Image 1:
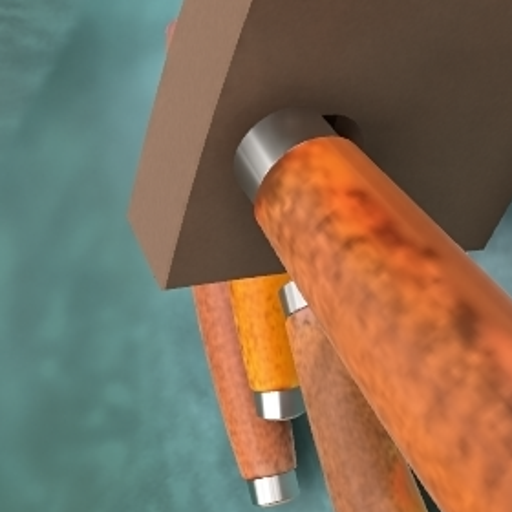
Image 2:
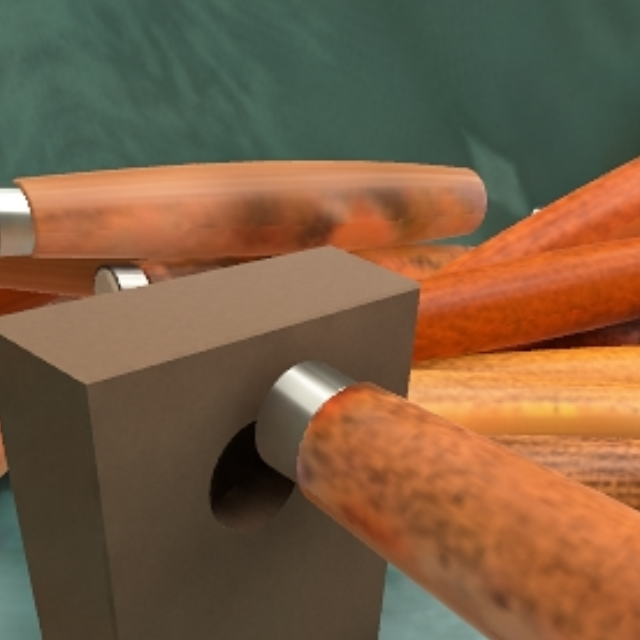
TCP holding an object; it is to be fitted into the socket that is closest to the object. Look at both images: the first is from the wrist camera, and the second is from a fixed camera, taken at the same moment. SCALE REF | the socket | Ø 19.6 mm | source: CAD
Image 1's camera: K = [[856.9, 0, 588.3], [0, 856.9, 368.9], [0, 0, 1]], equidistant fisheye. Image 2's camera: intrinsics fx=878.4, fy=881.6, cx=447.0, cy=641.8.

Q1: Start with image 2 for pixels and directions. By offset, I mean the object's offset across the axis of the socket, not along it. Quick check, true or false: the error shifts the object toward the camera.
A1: True
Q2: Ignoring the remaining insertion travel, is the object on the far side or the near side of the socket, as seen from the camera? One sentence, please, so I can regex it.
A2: It is on the near side.
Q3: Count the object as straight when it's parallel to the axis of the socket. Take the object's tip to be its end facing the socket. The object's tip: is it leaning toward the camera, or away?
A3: toward
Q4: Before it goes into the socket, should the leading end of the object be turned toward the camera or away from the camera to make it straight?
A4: away
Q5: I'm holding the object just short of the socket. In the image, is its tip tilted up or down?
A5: Up
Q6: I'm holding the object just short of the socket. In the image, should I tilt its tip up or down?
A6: Down
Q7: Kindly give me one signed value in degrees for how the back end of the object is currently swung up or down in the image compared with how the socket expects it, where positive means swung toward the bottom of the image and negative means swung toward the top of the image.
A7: +3°
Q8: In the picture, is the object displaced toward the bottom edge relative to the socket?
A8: No
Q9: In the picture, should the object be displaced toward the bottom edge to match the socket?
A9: Yes
